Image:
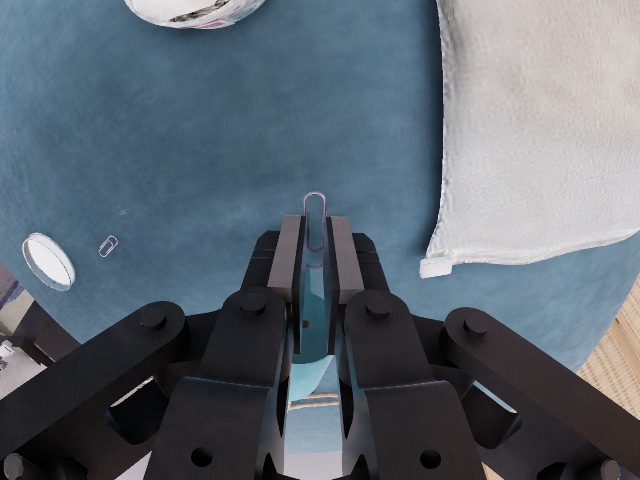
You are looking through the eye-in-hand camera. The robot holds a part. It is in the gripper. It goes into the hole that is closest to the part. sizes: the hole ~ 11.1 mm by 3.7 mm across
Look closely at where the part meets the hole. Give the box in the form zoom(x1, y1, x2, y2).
zoom(230, 190, 400, 360)
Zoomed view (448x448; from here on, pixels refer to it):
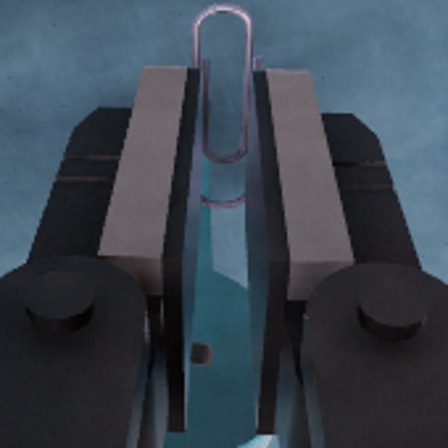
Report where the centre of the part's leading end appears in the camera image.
[223, 208]
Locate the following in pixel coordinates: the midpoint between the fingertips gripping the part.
[224, 168]
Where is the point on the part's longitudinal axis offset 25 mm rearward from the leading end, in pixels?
[226, 32]
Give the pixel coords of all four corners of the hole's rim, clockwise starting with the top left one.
[136, 335], [209, 345], [209, 364], [134, 354]
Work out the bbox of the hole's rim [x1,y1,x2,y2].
[134, 335, 209, 364]
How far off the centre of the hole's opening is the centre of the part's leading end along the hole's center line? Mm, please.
25.0 mm
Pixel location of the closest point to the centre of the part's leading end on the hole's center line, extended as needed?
[203, 234]
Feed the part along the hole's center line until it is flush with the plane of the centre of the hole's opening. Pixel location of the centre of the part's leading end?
[190, 324]
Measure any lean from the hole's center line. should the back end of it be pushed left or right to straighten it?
right
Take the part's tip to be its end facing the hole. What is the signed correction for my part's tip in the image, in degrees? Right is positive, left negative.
-12°
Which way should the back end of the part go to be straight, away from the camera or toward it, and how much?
Toward the camera, 5 degrees.
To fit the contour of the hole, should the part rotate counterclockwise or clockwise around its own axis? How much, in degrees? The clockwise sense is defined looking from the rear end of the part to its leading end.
Clockwise, 4°
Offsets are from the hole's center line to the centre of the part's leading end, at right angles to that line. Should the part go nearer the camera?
Yes
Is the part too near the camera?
No
